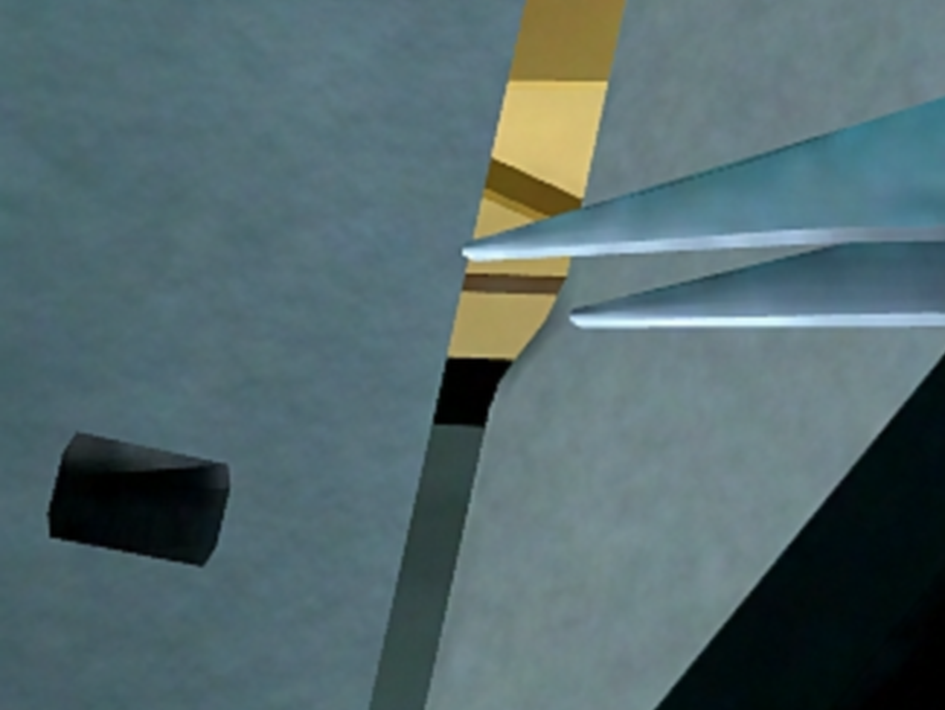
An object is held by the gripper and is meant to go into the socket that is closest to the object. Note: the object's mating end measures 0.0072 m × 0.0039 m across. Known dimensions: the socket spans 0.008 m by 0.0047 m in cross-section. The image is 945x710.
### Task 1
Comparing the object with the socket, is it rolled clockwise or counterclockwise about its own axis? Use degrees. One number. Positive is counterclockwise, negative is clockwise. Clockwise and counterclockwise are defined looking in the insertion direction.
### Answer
-16
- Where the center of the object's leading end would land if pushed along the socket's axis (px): (125, 336)
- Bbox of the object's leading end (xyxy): [457, 236, 591, 332]
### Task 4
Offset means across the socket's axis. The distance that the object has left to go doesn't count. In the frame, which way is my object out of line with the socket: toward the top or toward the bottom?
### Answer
top
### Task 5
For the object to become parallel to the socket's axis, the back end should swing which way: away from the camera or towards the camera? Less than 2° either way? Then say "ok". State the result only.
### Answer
ok
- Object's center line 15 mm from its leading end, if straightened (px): (751, 255)
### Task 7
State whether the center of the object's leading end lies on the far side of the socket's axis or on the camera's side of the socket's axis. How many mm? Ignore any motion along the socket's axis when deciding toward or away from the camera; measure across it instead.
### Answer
0.4 mm to the camera's side
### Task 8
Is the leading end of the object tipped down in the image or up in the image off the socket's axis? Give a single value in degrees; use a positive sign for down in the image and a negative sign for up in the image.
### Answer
1
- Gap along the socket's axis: 34.1 mm
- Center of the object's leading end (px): (525, 284)
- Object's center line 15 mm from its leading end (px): (748, 250)
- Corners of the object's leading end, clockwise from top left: (467, 236), (591, 313), (582, 332), (457, 254)
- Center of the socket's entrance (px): (140, 500)
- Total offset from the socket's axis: 7.4 mm
